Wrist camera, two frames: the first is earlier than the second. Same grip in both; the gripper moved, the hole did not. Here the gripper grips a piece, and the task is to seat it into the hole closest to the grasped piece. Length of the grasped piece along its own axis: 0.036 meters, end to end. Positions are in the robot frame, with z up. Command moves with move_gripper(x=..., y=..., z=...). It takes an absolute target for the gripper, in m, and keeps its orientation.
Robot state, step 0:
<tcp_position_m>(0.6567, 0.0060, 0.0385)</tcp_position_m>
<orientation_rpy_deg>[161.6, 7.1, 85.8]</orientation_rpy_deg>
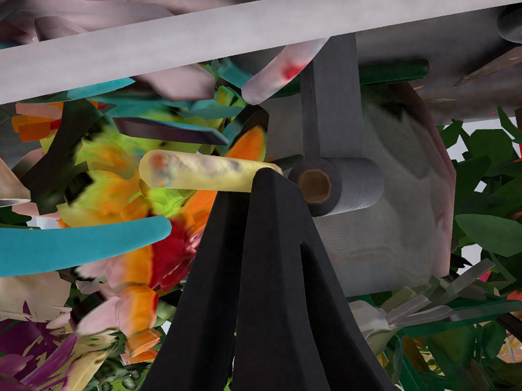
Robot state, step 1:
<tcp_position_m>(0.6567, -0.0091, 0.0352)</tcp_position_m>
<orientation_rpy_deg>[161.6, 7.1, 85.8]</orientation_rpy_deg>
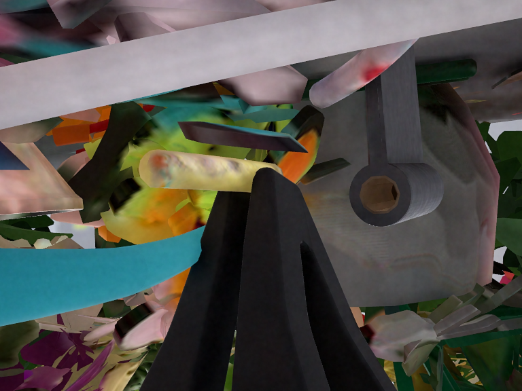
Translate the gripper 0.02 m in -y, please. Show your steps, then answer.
Now at (0.6567, -0.0091, 0.0352)
Move by (0.0000, -0.0200, 0.0000)
x: 0.6567 + 0.0000 = 0.6567
y: -0.0091 - 0.0200 = -0.0291
z: 0.0352 + 0.0000 = 0.0352
Final answer: move_gripper(x=0.6567, y=-0.0291, z=0.0352)
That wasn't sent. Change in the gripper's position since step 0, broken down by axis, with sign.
(0.0000, -0.0151, -0.0033)
